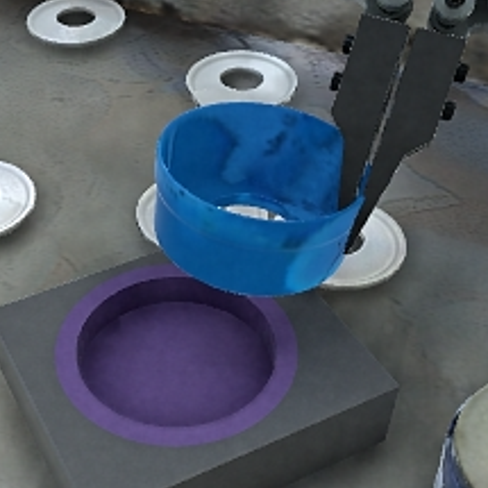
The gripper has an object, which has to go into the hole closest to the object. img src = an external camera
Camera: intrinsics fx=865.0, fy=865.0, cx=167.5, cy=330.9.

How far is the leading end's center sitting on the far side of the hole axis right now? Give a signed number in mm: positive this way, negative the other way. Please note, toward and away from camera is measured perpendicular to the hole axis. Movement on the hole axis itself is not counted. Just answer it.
20.4

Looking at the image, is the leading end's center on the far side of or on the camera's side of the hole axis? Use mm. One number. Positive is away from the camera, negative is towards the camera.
20.4

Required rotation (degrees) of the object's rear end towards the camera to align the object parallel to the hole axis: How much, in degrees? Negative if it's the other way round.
4

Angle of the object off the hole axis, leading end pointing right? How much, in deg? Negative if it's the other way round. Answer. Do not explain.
-6

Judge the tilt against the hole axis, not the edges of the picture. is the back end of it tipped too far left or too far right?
right

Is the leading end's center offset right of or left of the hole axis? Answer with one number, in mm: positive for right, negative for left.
21.0

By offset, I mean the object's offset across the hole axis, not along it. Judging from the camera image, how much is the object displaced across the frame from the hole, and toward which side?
21.0 mm toward the right

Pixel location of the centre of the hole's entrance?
(176, 346)

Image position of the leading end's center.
(248, 237)

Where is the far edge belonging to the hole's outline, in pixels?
(180, 276)

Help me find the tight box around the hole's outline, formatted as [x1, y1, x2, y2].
[76, 276, 276, 427]

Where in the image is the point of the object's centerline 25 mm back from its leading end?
(262, 166)

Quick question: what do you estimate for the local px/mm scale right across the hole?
3.3

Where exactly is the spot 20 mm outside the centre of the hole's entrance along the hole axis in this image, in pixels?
(175, 300)

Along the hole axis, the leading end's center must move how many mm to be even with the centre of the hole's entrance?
26.5 mm

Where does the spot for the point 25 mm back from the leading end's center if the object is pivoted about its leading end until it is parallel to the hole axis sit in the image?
(252, 168)

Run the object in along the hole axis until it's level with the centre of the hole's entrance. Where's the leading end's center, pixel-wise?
(244, 300)
